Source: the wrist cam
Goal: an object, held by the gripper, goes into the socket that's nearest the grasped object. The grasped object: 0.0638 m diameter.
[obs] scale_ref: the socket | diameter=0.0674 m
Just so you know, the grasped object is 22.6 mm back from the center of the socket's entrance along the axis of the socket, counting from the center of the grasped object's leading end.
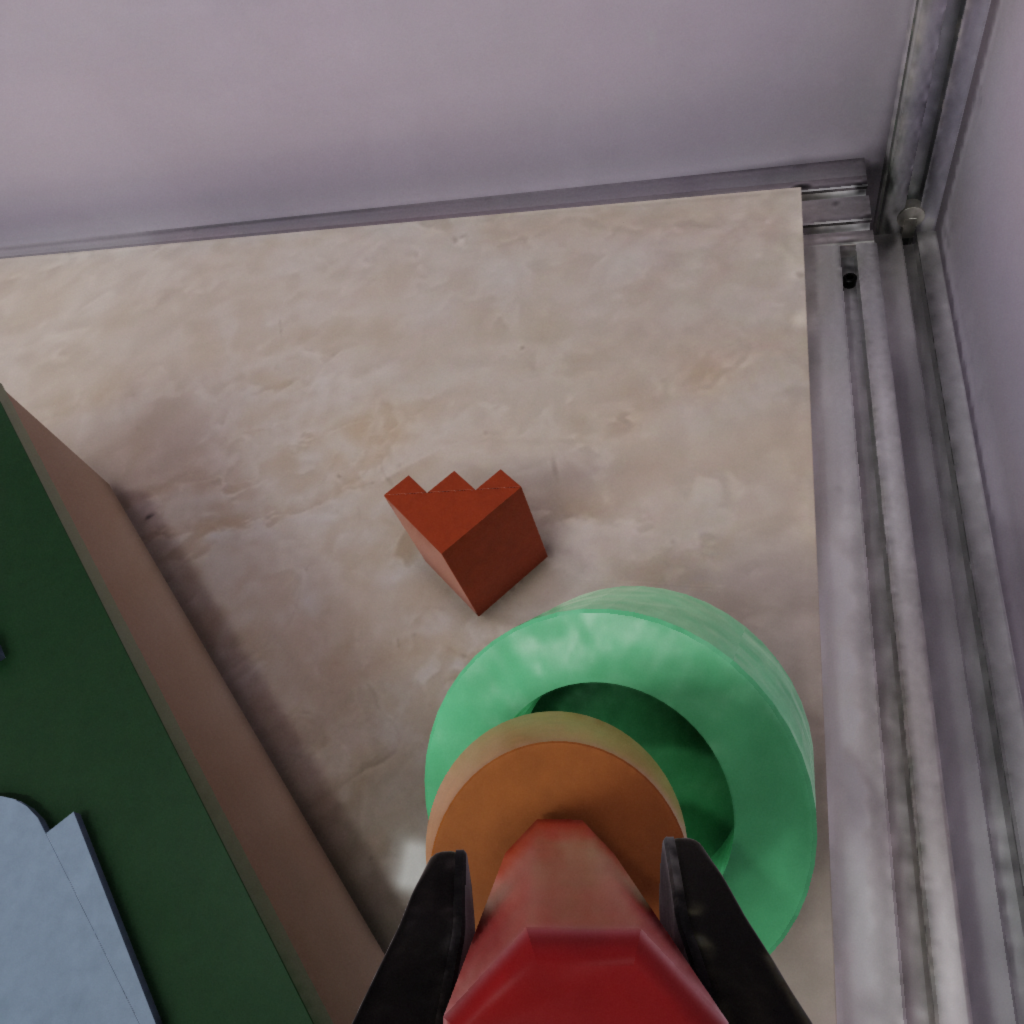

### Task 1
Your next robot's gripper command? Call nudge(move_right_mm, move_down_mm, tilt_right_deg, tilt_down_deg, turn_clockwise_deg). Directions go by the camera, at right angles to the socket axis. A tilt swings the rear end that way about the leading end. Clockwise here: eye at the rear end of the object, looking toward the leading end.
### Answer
nudge(6.7, -1.7, -16, 18, 0)
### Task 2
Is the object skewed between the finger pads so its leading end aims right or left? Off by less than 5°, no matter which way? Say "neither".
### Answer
neither
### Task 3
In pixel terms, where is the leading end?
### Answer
(555, 845)
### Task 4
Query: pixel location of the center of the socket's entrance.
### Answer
(604, 807)
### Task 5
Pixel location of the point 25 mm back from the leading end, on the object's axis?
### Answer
(557, 858)
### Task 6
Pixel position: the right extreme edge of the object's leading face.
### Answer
(687, 862)
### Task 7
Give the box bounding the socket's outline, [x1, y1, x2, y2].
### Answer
[487, 682, 733, 932]
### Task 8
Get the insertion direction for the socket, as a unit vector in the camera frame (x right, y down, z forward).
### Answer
[0.34, -0.03, 0.94]
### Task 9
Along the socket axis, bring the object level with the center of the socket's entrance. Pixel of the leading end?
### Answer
(579, 810)
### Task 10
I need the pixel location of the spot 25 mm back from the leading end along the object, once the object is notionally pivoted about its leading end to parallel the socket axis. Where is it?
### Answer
(522, 894)
